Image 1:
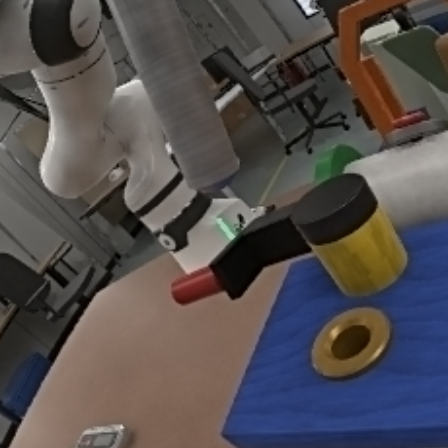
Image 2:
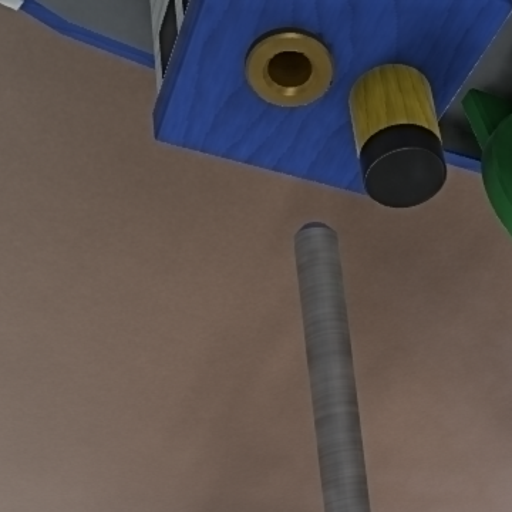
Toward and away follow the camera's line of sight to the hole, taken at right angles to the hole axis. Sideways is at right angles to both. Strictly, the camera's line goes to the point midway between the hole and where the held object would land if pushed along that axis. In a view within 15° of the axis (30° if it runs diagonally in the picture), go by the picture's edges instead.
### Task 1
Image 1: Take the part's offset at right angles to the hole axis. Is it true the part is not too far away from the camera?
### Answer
No

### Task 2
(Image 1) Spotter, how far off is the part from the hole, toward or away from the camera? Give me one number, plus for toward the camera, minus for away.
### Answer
-0.6 mm

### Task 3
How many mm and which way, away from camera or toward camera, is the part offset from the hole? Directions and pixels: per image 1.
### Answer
0.6 mm away from the camera.

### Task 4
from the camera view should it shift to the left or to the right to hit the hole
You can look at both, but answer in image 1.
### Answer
to the right

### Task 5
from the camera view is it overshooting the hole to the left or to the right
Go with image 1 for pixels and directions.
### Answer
to the left

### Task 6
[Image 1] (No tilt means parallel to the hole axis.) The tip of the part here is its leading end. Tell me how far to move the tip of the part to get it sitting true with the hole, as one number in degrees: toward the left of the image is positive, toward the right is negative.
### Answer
-15°

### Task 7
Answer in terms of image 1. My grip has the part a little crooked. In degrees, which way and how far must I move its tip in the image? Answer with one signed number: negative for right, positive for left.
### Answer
-15°
